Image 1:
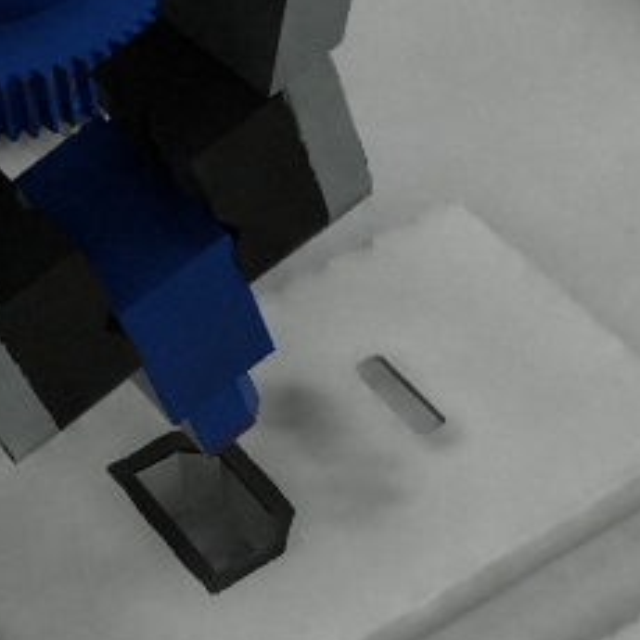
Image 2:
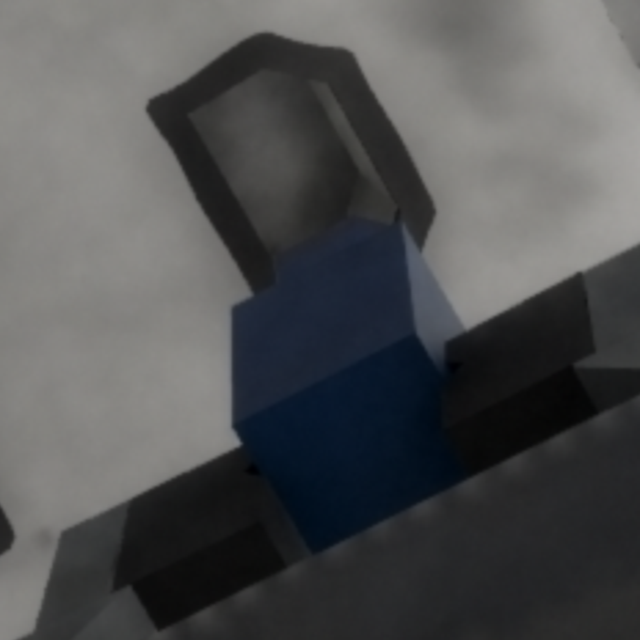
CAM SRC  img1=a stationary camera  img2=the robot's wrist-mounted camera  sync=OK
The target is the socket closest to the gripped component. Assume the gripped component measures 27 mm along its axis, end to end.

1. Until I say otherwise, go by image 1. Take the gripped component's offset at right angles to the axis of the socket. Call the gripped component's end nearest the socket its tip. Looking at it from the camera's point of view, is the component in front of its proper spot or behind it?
front
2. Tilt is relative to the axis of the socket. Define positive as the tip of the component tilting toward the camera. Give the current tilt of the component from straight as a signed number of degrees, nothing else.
-6
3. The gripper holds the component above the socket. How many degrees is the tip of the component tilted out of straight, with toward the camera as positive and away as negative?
-6°
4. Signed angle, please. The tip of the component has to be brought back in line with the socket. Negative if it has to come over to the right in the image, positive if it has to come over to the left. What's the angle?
13°
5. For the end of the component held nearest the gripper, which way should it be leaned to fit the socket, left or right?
right
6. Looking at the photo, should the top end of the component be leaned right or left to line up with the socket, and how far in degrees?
Right, 13°
